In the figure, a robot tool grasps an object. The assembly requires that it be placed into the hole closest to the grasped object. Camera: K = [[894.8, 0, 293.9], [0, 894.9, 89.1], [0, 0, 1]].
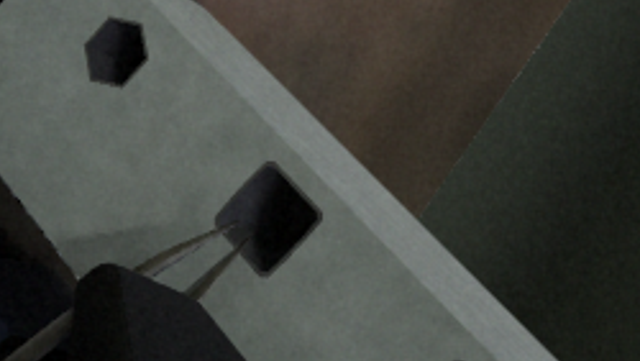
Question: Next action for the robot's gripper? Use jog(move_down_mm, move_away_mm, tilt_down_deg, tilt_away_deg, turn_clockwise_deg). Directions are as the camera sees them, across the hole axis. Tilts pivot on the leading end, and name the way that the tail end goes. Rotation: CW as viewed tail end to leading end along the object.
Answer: jog(-2.4, 0.6, -13, 11, -12)
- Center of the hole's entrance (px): [267, 218]
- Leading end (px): [244, 229]
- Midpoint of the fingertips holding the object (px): [94, 323]
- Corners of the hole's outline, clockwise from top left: [269, 162], [321, 217], [265, 276], [215, 220]
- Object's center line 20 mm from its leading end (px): [205, 258]
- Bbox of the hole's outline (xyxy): [215, 162, 321, 276]
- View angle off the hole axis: 22°
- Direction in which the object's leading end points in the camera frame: [0.20, -0.03, 0.98]
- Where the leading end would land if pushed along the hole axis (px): [267, 233]
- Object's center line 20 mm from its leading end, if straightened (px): [185, 219]
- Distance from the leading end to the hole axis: 2 mm
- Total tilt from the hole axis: 17°
